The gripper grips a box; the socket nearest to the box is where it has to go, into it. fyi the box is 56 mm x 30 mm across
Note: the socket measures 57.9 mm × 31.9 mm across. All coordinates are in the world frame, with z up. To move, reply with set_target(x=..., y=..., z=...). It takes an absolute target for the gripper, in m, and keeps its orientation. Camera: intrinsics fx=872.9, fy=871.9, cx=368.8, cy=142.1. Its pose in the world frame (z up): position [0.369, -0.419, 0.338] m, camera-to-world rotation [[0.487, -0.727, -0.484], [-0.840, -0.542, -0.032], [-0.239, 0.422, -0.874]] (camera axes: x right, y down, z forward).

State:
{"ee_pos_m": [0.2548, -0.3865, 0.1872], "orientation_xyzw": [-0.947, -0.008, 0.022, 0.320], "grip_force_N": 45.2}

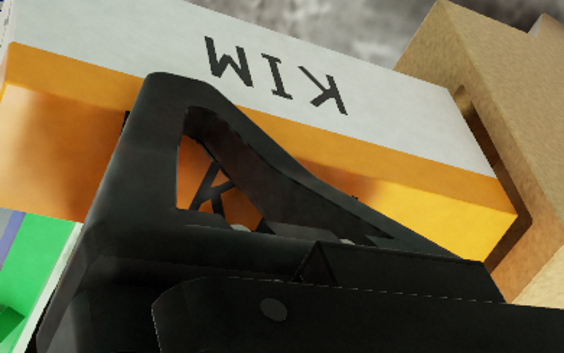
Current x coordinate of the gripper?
0.2548 m
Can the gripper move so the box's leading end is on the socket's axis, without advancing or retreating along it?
set_target(x=0.2562, y=-0.3871, z=0.1883)
